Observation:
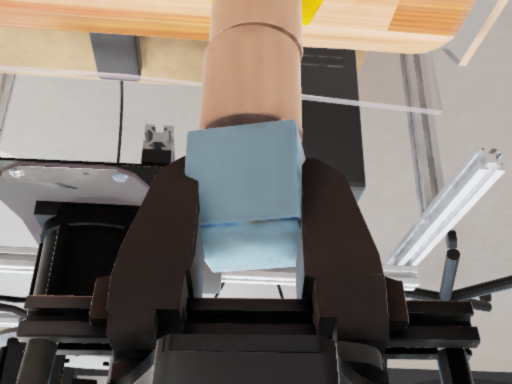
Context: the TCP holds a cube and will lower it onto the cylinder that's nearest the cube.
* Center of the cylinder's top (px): (250, 142)
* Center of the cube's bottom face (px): (252, 154)
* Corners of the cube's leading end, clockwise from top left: (186, 129), (295, 117), (310, 176), (215, 185)
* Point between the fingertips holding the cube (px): (251, 186)
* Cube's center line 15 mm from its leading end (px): (251, 201)
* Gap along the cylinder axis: 3.4 mm
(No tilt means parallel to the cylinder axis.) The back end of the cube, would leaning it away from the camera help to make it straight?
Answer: Yes
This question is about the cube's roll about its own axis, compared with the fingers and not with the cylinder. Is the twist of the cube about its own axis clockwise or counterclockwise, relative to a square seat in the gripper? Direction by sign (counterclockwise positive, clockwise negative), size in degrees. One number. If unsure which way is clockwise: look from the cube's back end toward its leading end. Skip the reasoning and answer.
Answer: 12
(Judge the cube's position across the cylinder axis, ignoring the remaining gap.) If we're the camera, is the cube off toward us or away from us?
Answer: away from us
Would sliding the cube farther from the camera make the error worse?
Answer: Yes
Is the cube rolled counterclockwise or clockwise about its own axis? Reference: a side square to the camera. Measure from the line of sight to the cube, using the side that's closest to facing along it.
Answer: Counterclockwise
